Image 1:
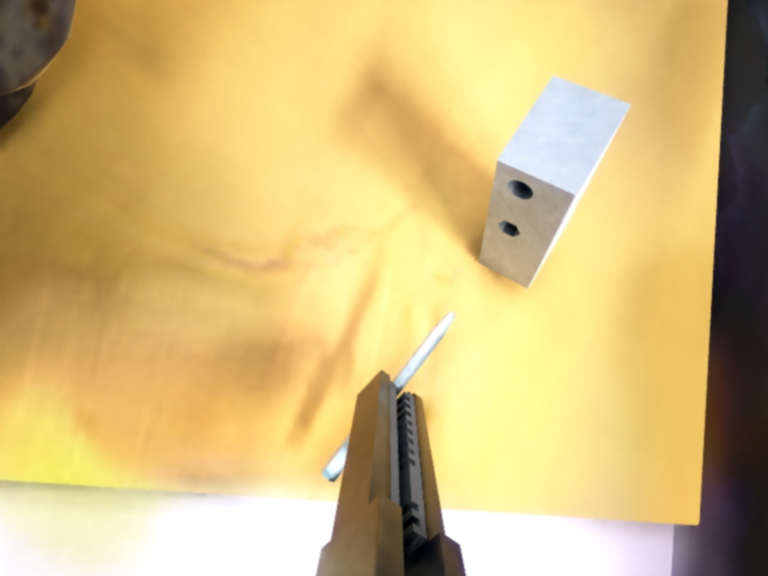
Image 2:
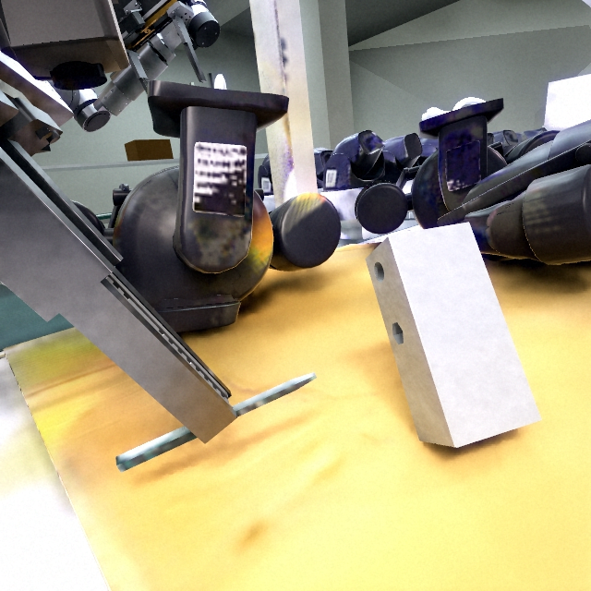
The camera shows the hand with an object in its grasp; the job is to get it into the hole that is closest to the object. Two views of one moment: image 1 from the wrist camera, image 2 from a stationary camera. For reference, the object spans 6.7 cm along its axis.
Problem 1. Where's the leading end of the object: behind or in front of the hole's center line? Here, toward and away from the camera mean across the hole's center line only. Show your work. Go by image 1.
Image 1: leading end at (452, 313), hole at (508, 228)
Image 2: leading end at (315, 374), hole at (397, 333)
Let g be the gap along the axis, d the offset away from image 1's camera, and s the offset to the right in image 1
s ≈ -0.8 mm
In image 1 it looks 32.3 mm out along the axis: 0.89 g + 0.46 d = 32.3
In image 2 it looks 7.3 mm across the axis (down is positive): 1.0 d + 0.07 s = 7.3
Solving: g = 32.5 mm, d = 7.4 mm
So: Behind

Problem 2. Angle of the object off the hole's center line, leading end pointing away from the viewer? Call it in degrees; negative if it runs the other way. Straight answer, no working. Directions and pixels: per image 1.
-11
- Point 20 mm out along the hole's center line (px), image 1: (478, 277)
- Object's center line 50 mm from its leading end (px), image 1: (359, 434)
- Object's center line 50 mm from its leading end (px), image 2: (173, 440)
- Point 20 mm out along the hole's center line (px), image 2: (346, 345)
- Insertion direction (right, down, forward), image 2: [0.95, -0.19, 0.24]
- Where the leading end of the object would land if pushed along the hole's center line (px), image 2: (401, 353)
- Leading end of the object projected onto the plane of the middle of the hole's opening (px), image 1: (501, 236)
